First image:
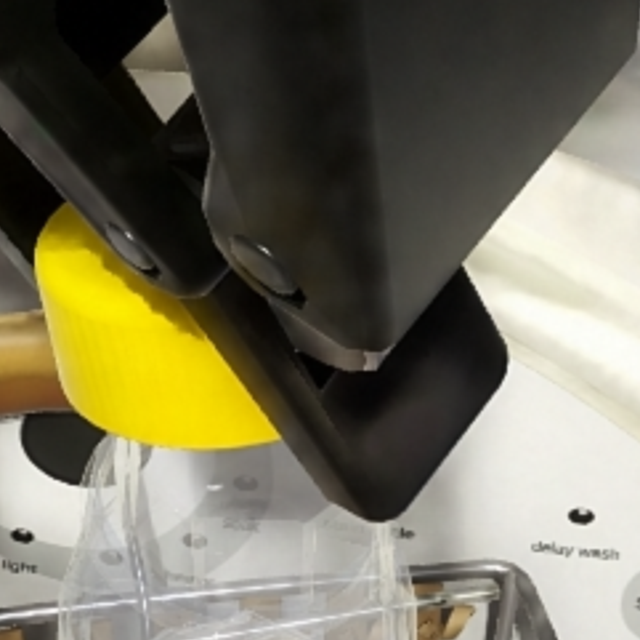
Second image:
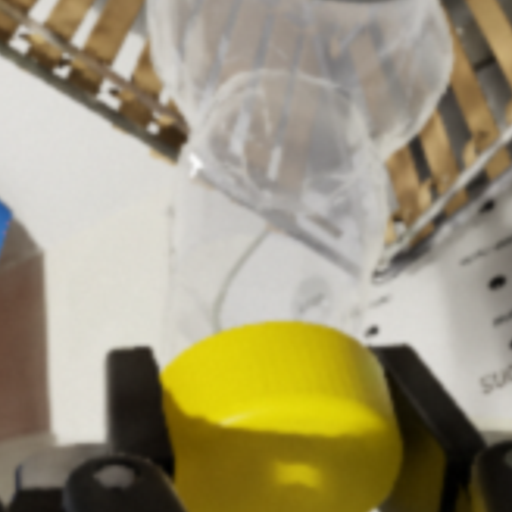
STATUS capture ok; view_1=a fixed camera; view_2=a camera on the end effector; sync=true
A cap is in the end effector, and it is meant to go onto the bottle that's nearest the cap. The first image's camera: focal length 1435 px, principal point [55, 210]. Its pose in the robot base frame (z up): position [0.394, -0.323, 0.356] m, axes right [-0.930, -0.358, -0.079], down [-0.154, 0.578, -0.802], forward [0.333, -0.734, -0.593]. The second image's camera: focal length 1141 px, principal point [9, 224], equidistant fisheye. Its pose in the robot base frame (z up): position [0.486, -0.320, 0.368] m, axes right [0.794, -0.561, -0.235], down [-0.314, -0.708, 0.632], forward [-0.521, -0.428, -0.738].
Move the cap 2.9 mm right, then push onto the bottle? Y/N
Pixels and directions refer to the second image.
No. That move goes the wrong way. Tilt the cap's back end 12.8 degrees left, pivoting on its leading end. Move the cap 2.9 mm left. Then push it straight on.
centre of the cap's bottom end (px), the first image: [229, 350]
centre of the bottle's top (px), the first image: [253, 425]
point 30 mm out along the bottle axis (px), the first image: [254, 192]
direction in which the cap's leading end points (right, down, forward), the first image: [0.19, 0.89, 0.42]
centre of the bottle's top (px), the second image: [252, 357]
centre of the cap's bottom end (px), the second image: [266, 400]
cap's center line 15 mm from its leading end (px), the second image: [281, 484]
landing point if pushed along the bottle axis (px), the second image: [271, 356]
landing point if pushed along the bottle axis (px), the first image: [229, 414]
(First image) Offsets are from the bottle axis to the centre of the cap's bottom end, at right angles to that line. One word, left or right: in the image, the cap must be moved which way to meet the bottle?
right
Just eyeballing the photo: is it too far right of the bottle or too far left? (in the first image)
It's too far left.
